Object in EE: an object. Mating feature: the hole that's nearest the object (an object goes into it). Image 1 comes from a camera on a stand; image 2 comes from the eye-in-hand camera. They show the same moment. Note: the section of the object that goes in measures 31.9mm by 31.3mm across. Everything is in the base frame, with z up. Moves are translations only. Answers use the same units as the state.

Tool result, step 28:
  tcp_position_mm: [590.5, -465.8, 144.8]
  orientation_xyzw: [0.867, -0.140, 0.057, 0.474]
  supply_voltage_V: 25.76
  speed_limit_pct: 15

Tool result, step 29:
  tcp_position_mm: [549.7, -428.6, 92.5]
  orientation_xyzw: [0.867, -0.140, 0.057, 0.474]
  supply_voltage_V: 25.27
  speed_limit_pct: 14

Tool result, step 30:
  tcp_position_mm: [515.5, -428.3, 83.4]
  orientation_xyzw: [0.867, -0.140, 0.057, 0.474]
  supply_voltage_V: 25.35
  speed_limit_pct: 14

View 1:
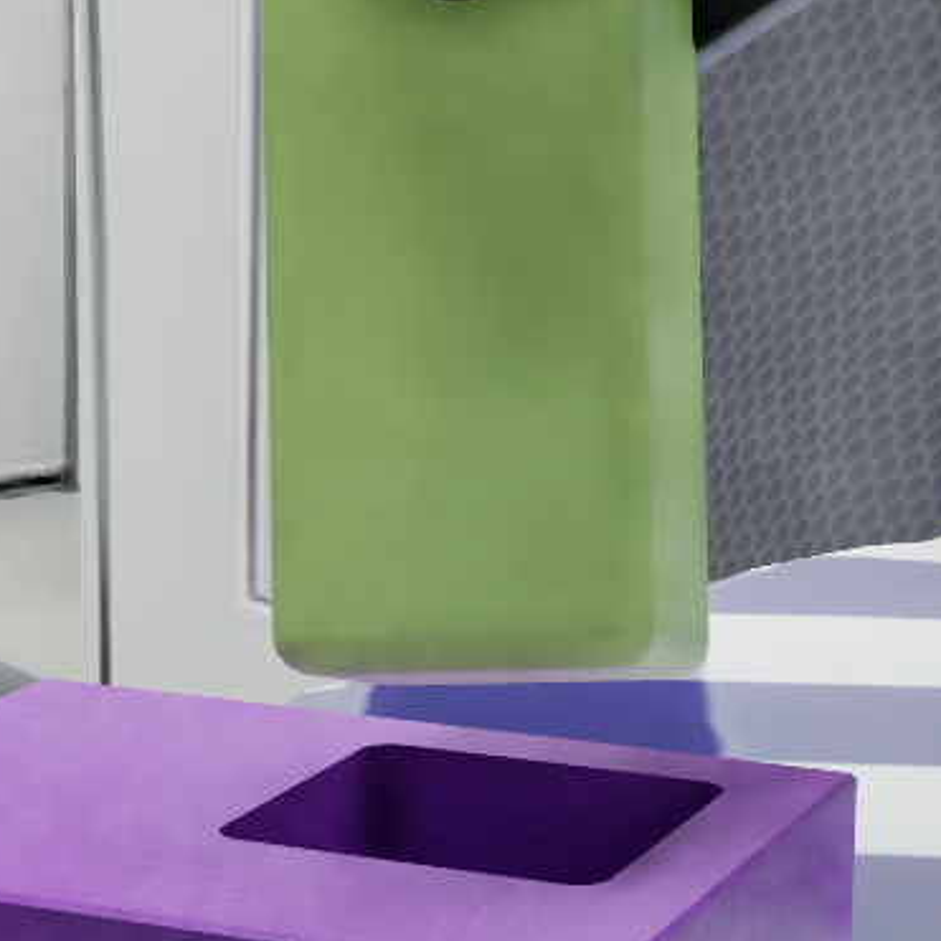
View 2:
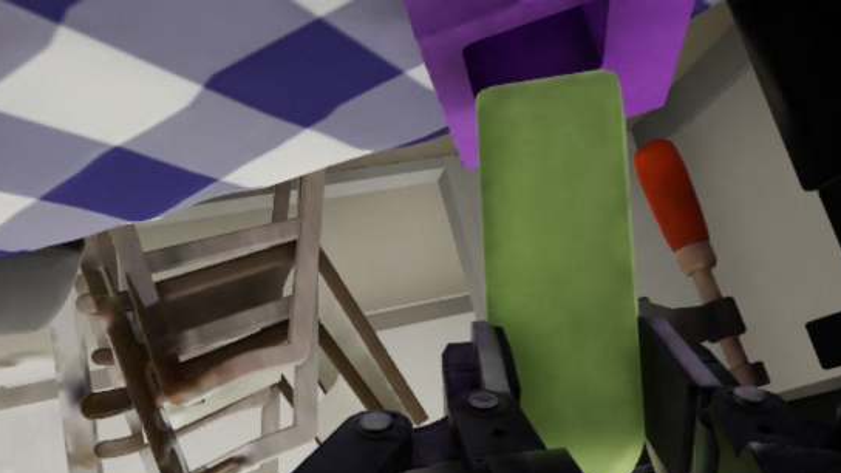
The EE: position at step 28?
[590.5, -465.8, 144.8]

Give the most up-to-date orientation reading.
[0.867, -0.140, 0.057, 0.474]

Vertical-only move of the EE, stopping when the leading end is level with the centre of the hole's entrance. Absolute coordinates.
[515.5, -428.3, 71.7]

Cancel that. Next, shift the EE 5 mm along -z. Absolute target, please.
[515.5, -428.3, 78.4]
